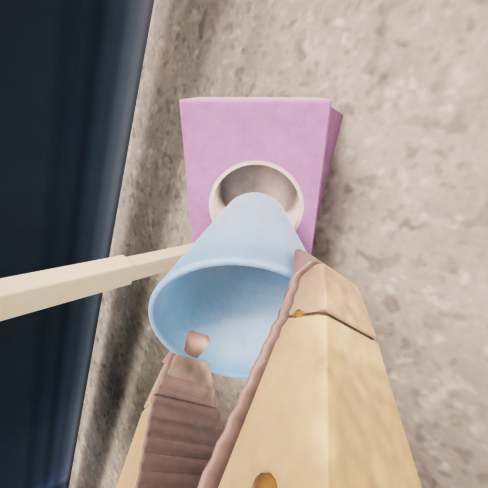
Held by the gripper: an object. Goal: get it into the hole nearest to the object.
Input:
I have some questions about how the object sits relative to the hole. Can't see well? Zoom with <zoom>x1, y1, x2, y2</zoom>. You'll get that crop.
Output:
<zoom>110, 90, 400, 380</zoom>
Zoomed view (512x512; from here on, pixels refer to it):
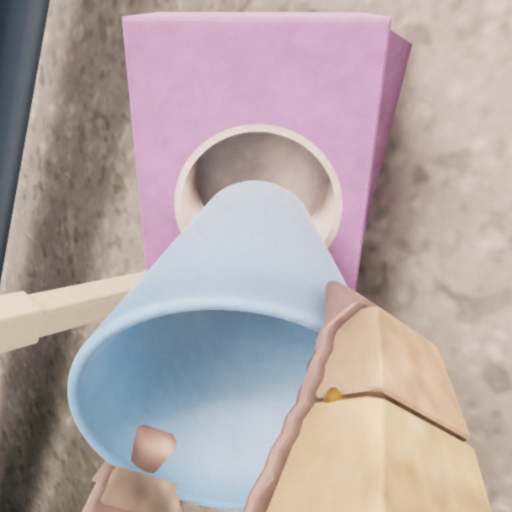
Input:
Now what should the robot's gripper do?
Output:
Swing the object's rear end 9° toward the camera, pivoting on its leading end. Move the object 5.1 mm toward the camera. Then push it straight in.
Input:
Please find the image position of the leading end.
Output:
(256, 226)
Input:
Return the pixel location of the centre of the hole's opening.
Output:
(257, 209)
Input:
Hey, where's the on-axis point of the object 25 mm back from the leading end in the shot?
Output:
(251, 264)
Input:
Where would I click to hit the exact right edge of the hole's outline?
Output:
(334, 217)
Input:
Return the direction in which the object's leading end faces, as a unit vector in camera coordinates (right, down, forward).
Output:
[0.10, -0.61, 0.78]
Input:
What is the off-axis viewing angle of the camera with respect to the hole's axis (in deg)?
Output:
22
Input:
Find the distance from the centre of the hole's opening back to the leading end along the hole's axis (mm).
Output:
5.1
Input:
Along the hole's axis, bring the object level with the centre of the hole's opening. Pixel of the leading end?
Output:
(257, 221)
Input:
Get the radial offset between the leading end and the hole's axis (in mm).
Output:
5.1
